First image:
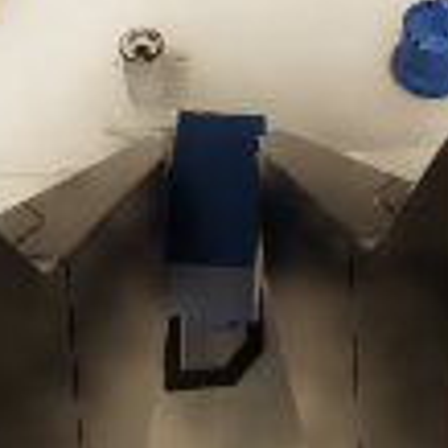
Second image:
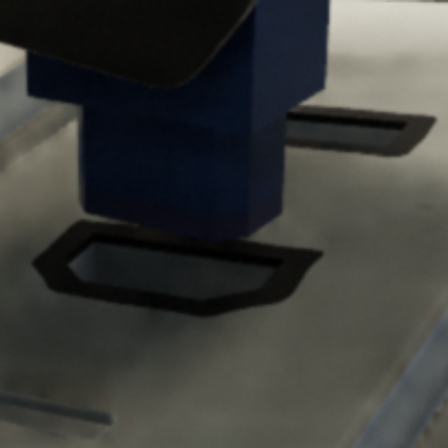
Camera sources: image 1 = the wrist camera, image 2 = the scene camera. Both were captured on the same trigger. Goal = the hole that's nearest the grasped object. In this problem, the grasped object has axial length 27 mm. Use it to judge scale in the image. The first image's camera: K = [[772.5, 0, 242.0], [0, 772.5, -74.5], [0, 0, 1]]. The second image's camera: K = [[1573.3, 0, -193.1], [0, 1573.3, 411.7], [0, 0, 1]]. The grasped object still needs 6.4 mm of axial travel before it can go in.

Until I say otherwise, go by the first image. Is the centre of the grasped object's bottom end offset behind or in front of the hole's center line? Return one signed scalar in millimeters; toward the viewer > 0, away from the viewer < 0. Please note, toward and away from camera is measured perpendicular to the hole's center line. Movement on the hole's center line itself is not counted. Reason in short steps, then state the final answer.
The first image: lower end at [222, 273], hole at [212, 302]
The second image: lower end at [171, 210], hole at [163, 267]
Let g be the gap along the axis, d the offset away from the first image's camera, and s the offset to the right in the first image
s ≈ 2.0 mm
In the first image it looks 3.6 mm out along the axis: 0.35 g + 0.94 d - 0.02 s = 3.6
In the second image it looks 4.8 mm out along the axis: 0.91 g - 0.15 d - 0.39 s = 4.8
Solving: g = 6.4 mm, d = 1.5 mm
Answer: -1.5

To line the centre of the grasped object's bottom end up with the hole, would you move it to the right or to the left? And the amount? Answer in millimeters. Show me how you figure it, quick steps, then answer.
Lower end at [222, 273], hole at [212, 302]
Gap along the axis ≈ 6.4 mm
Pushed straight in, it lands at [223, 290]
Its miss has a component of 12.7 px to the right
Scale that way ≈ 6.47 px/mm
Offset = 12.7 / 6.47 = 2.0 mm
Answer: 2.0 mm left

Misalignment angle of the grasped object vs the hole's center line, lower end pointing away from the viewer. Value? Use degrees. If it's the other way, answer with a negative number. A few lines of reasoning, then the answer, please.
If it were straight, the grasped object would be seen about 22° from end-on
It's seen about 23° from end-on
Its top leans 23 - 22 = 1° away from the viewer, so its lower end points toward the viewer
Answer: -1
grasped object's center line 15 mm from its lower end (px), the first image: [218, 227]
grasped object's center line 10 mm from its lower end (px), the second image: [172, 98]
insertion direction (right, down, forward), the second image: [0.12, 0.87, 0.48]
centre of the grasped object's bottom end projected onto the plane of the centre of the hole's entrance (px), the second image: [172, 278]

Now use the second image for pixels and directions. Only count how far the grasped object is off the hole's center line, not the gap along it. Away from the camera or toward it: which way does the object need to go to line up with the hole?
away

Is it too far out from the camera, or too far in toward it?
Too far in toward the camera, 2.4 mm.

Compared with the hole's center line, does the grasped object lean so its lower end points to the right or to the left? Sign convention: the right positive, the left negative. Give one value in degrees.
-1
